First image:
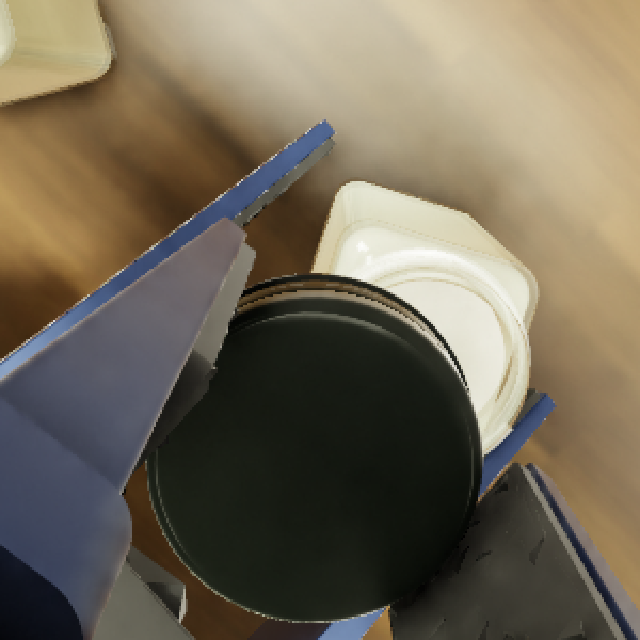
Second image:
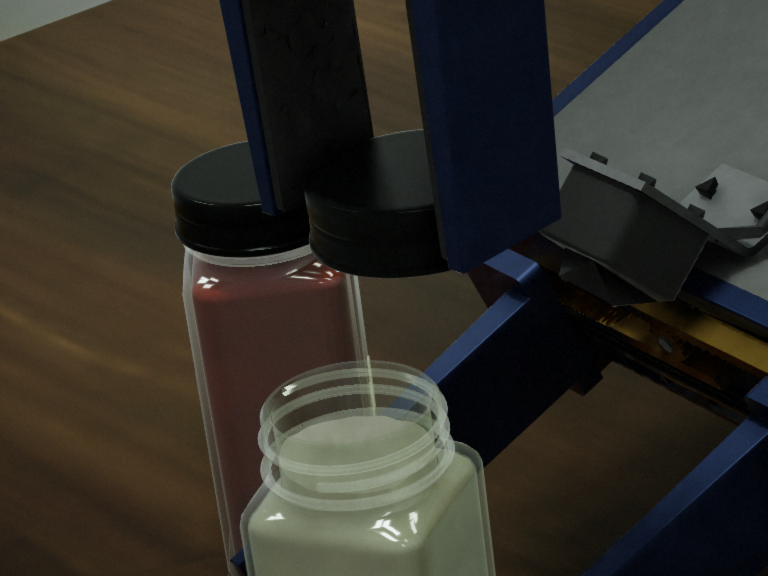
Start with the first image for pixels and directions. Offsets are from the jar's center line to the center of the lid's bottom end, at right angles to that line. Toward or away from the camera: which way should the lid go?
Away from the camera
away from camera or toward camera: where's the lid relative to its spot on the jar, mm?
toward camera, 6.4 mm
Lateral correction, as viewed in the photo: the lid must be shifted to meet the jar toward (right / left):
Right
